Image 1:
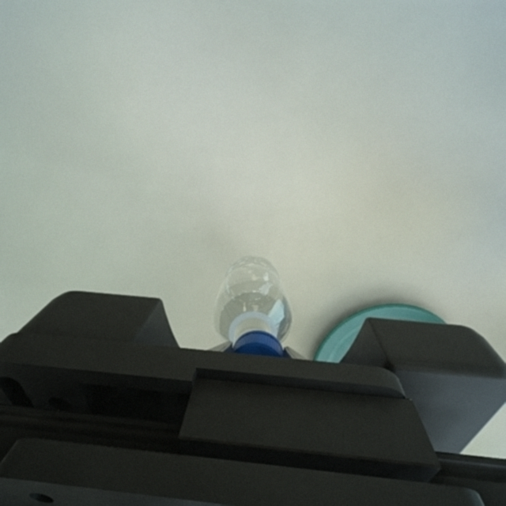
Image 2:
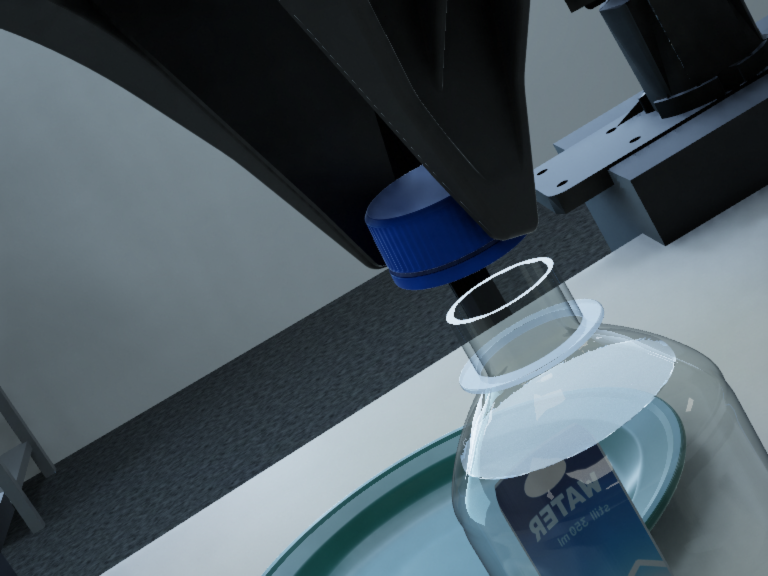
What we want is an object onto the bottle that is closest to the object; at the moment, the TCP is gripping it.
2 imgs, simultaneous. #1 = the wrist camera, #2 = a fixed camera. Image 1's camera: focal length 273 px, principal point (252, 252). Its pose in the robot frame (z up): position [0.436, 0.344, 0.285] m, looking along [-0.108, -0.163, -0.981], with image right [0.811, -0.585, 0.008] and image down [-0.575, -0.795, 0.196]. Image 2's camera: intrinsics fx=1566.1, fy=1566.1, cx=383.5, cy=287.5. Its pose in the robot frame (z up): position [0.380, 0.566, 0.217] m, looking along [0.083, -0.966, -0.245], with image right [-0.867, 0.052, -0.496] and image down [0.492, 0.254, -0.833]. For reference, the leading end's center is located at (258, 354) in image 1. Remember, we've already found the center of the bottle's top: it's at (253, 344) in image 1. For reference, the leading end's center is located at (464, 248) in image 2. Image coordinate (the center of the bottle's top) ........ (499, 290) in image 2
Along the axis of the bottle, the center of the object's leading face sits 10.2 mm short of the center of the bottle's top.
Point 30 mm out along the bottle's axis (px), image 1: (253, 375)
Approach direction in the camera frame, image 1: [-0.01, -0.20, 0.98]
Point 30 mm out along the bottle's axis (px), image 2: (424, 159)
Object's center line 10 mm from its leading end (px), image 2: (442, 205)
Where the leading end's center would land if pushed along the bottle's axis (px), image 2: (489, 292)
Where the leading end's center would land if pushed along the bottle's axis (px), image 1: (257, 345)

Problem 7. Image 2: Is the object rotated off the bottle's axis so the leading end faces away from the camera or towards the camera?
Away

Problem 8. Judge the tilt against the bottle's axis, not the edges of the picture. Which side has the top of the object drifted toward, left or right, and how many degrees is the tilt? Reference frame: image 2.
Right, 3°

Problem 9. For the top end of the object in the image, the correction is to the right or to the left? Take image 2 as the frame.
left

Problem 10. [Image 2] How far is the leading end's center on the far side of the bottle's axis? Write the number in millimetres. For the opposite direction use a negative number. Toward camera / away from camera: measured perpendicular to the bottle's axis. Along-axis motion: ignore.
2.2

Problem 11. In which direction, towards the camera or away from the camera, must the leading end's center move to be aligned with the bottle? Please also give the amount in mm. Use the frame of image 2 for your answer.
2.2 mm towards

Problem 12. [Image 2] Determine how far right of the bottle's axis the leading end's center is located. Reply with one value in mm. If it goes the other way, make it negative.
-1.9

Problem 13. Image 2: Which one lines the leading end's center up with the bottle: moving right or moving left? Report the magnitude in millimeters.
1.9 mm right

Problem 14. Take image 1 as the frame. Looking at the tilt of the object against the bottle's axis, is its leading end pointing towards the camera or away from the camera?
Away
